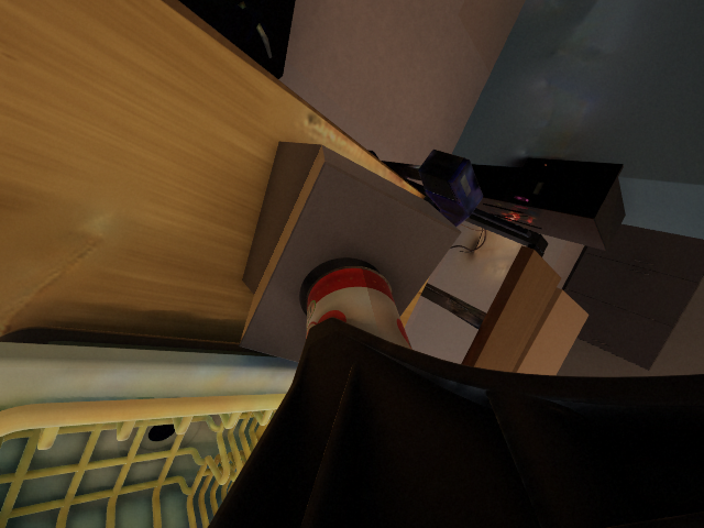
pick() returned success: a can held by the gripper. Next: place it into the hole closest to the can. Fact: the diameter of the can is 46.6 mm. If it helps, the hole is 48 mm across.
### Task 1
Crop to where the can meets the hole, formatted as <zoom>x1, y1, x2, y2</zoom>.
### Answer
<zoom>250, 190, 420, 360</zoom>
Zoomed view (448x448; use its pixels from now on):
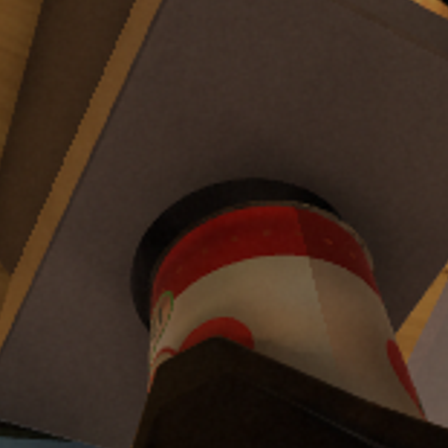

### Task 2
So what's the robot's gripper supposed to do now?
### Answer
Swing the can's rear end 4° toward the viewer, pivoting on its leading end. Shift the can 0.26 cm to the left and 0.06 cm toward the viewer. Then slide it straight in.
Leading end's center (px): (263, 296)
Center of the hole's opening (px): (247, 281)
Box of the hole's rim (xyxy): [130, 178, 361, 369]
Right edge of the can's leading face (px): (376, 277)
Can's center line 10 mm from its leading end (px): (268, 330)
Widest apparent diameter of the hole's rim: 232 px
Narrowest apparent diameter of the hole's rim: 190 px
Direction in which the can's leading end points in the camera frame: [-0.12, -0.54, 0.83]
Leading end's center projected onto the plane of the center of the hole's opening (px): (260, 281)
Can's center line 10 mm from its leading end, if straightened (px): (268, 327)
